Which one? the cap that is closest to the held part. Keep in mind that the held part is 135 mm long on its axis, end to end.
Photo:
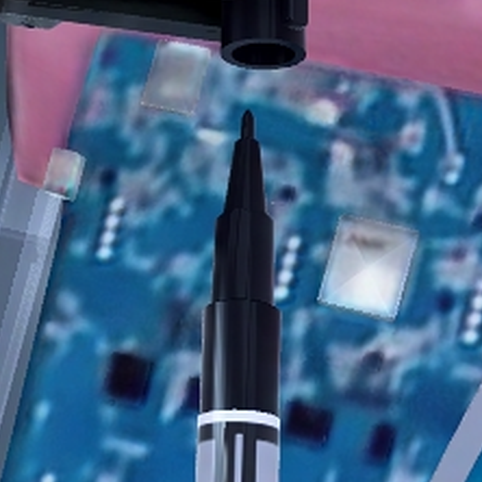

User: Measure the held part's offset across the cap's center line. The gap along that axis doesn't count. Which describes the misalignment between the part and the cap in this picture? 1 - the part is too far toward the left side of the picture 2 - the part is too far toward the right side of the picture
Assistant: 1

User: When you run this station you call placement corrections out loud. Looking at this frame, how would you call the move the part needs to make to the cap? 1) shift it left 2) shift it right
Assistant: 2

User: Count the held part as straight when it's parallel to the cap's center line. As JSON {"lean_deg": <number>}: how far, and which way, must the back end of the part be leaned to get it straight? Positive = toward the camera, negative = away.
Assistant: {"lean_deg": -6}
